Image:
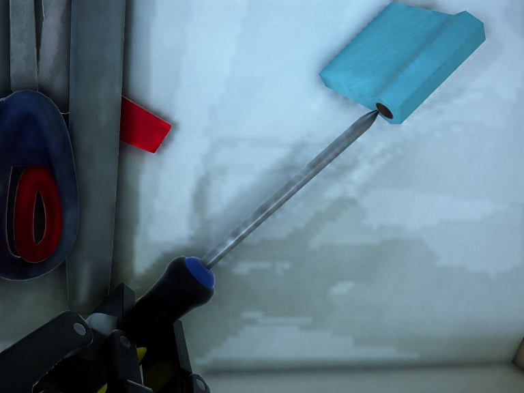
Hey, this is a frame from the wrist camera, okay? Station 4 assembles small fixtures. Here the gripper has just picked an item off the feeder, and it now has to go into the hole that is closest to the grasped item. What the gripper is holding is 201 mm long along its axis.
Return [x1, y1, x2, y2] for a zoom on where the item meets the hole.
[320, 70, 420, 170]
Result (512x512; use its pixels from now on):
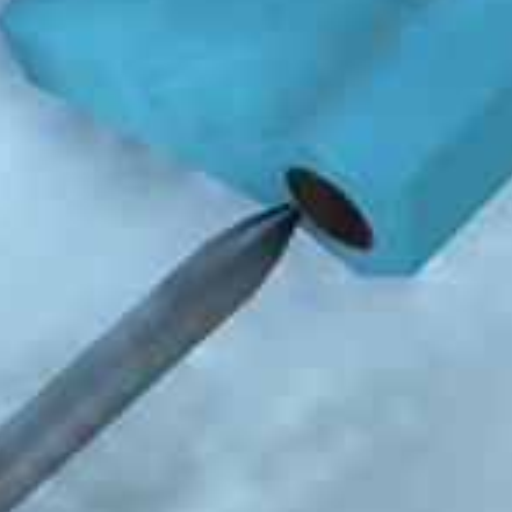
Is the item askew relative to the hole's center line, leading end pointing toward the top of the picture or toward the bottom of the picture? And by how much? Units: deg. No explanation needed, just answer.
down, 2 degrees
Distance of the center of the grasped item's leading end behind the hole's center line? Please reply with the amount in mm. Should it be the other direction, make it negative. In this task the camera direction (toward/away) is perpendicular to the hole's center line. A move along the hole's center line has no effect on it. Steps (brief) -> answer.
Leading end at [295, 208], hole at [329, 209]
Gap along the axis ≈ 0.3 mm
Pushed straight in, it lands at [298, 206]
Its miss has a component of 19.2 px away from the viewer
Scale that way ≈ 4.32 px/mm
Offset = 19.2 / 4.32 = 4.4 mm
Answer: 4.4
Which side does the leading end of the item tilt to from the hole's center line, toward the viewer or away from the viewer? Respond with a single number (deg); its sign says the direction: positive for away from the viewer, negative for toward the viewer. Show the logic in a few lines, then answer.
If it were straight, the item would be seen about 70° from end-on
It's seen about 74° from end-on
Its rear end leans 74 - 70 = 4° away from the viewer, so its leading end points toward the viewer
Answer: -4
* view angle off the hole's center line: 70 degrees
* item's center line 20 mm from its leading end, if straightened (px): [128, 375]
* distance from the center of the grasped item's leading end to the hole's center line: 4.9 mm
